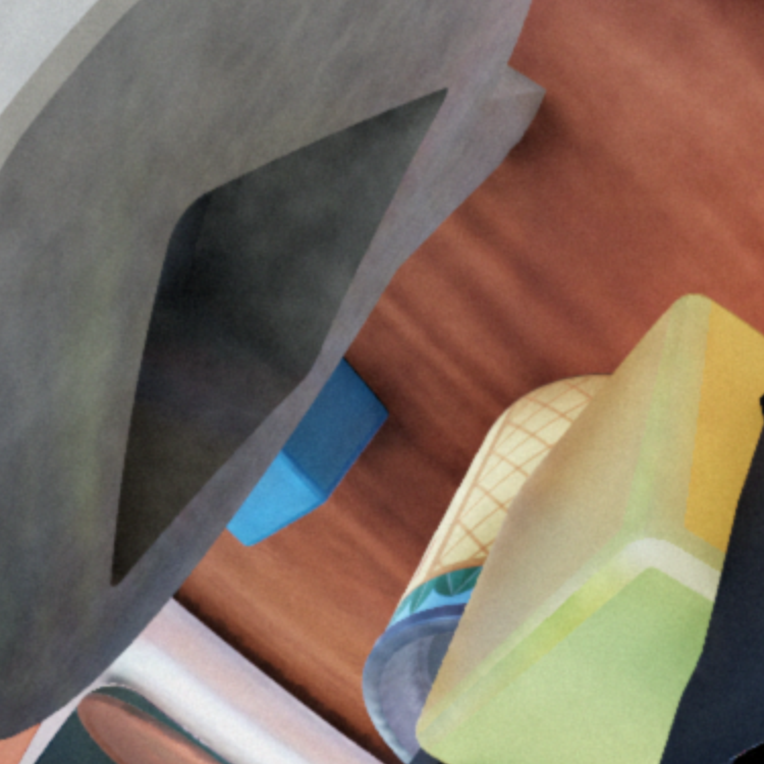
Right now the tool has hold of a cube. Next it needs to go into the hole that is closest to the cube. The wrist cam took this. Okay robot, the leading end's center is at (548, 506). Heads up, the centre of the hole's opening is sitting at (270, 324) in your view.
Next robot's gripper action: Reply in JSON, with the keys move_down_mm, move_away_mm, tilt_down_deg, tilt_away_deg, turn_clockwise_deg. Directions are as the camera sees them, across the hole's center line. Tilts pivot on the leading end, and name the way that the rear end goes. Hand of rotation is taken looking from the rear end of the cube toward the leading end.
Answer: {"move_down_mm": -0.1, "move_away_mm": 2.1, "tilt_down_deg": 0, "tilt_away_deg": -1, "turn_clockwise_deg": 0}
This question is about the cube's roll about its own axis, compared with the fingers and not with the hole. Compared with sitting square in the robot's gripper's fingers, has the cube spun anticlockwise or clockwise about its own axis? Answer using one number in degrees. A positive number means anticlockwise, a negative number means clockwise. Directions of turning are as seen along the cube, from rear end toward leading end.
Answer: -1
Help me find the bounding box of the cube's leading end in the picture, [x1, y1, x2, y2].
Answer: [399, 275, 689, 747]
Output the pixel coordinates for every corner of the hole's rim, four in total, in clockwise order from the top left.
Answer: (178, 207), (453, 84), (311, 372), (109, 595)
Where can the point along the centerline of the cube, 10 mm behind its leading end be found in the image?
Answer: (661, 575)
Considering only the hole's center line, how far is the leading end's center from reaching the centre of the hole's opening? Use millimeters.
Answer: 24 mm
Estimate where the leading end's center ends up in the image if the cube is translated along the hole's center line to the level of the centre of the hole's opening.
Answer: (264, 320)
